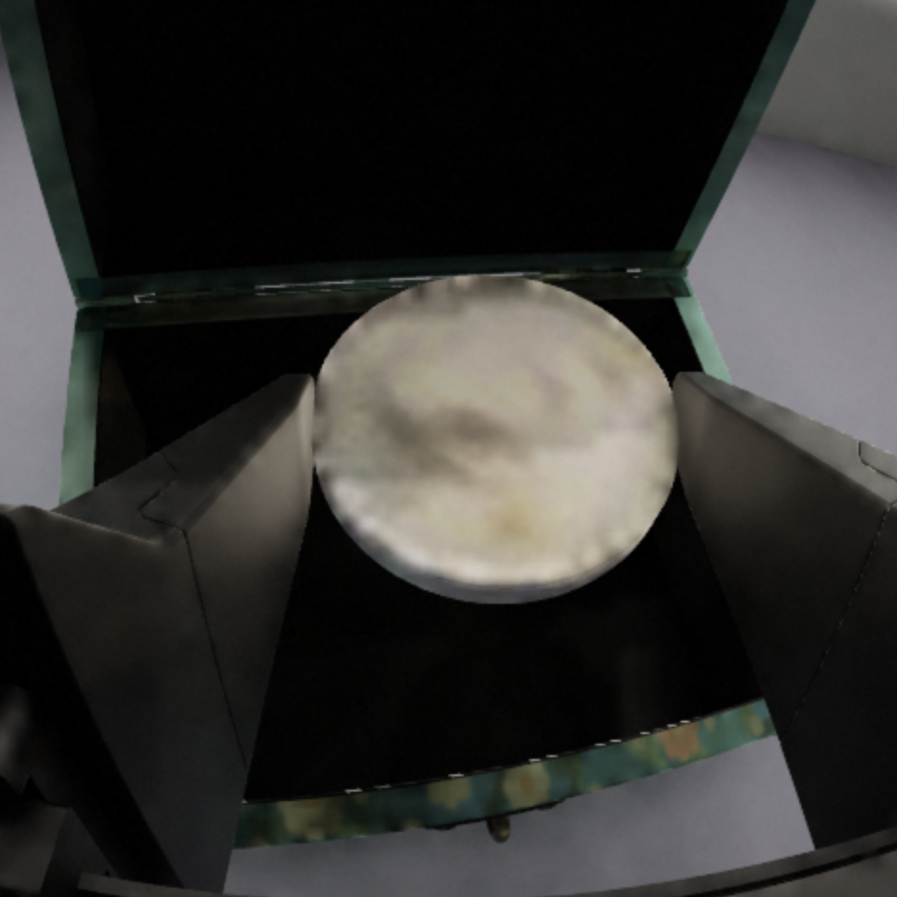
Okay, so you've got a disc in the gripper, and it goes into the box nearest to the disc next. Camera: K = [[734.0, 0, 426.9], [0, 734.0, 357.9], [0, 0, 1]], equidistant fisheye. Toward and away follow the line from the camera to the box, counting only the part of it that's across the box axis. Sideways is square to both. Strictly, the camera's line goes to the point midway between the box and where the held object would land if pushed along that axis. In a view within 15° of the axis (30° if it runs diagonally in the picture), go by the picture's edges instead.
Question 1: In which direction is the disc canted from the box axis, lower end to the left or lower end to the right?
Right

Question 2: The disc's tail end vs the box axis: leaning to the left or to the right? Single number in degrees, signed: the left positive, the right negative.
8

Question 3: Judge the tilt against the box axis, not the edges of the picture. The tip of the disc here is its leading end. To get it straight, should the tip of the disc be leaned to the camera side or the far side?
Lean it 2° to the far side.

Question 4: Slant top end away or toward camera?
toward
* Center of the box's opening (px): (447, 515)
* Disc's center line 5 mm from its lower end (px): (496, 420)
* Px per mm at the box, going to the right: 4.9
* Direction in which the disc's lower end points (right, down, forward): [-0.02, 0.63, 0.78]
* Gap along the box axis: 36.1 mm
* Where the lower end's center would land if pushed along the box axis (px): (455, 519)
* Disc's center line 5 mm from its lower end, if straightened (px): (500, 423)
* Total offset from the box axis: 1.9 mm
